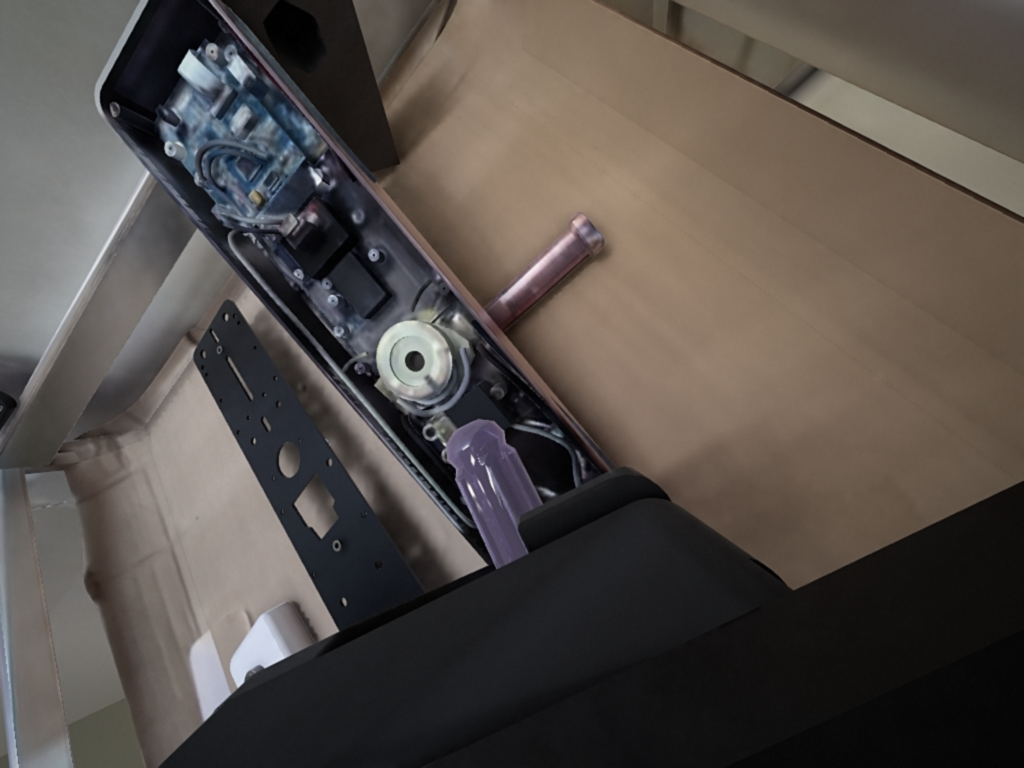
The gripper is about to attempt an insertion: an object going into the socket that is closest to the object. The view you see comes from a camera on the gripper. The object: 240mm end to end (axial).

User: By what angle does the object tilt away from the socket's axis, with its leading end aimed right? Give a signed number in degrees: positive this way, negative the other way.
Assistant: -1

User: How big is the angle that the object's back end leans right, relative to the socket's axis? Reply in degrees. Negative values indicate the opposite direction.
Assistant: 1

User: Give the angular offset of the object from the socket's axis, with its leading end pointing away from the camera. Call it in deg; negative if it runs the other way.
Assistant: -6

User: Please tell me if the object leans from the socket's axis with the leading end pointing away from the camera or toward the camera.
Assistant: toward

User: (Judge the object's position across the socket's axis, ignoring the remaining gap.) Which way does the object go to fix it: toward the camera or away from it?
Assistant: Away from the camera, 2 mm.

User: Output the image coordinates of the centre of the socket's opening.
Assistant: (296, 39)

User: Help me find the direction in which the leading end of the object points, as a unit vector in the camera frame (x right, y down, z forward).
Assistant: [-0.45, -0.88, 0.14]

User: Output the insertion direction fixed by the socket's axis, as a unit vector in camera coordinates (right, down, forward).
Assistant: [-0.45, -0.86, 0.25]

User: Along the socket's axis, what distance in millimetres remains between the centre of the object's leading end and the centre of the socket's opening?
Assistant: 244 mm

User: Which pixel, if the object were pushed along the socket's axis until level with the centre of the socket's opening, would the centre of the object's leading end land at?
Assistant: (288, 35)
